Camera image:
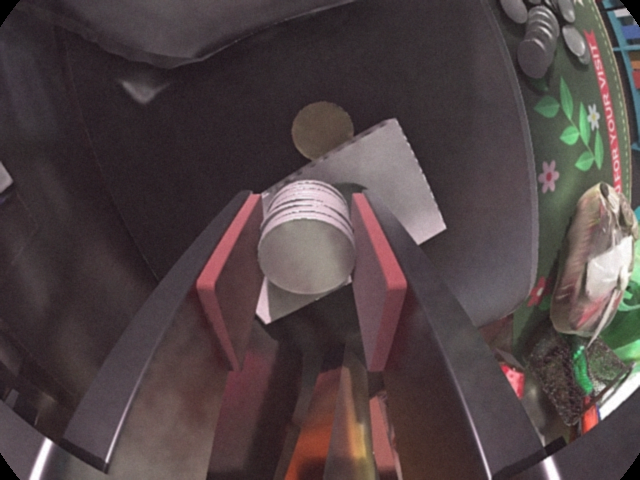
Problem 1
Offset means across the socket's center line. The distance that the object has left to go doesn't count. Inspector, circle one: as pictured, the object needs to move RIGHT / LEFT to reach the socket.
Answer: Right
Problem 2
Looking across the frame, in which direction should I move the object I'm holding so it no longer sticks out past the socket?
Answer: To the right.
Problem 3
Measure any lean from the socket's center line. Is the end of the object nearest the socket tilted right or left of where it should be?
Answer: right
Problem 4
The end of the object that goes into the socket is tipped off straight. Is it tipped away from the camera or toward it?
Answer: toward
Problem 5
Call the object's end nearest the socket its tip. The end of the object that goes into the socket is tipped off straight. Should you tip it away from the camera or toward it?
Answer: away
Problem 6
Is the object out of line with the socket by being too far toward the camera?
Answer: Yes
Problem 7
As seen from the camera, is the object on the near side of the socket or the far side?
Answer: near
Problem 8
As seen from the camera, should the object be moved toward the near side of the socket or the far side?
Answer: far
